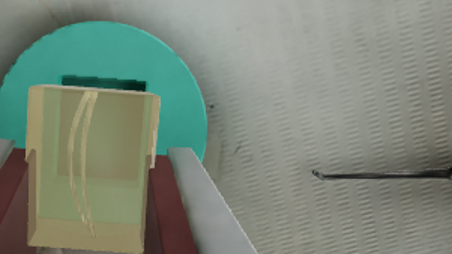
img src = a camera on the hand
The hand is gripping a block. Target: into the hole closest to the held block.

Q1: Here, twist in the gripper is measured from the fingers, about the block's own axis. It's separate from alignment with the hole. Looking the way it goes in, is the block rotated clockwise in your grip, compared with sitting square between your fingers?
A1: Yes
